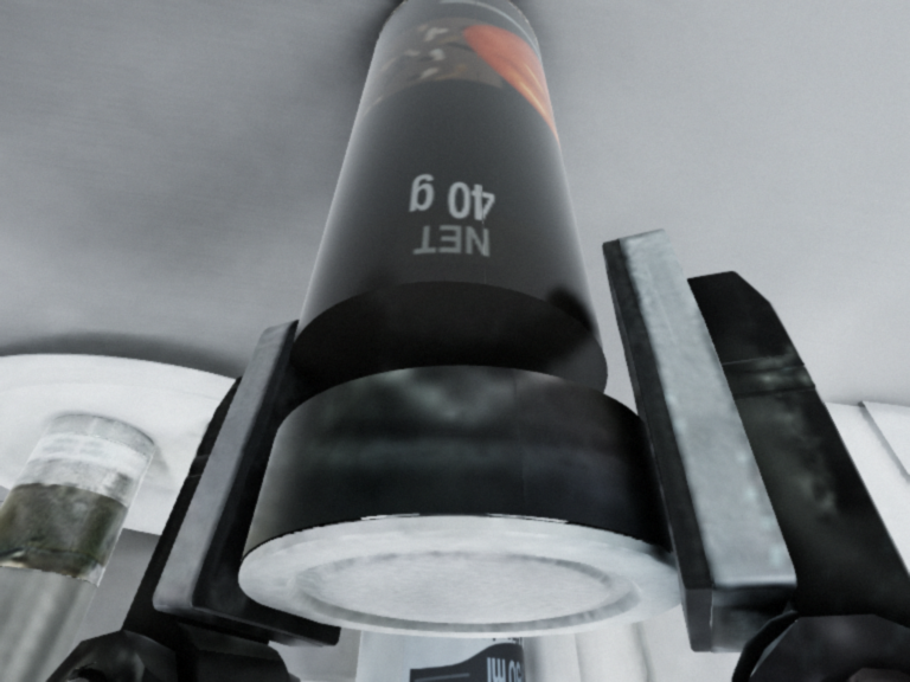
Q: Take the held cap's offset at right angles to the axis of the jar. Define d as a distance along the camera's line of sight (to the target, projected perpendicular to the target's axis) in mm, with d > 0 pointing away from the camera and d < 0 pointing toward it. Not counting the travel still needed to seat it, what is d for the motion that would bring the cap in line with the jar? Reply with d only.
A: 2.5
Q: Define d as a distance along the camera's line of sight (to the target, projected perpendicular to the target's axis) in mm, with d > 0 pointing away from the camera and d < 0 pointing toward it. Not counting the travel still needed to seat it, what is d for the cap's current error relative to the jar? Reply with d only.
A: -2.5
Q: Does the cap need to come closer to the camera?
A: No.
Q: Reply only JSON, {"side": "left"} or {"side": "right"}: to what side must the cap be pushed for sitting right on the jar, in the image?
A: {"side": "left"}
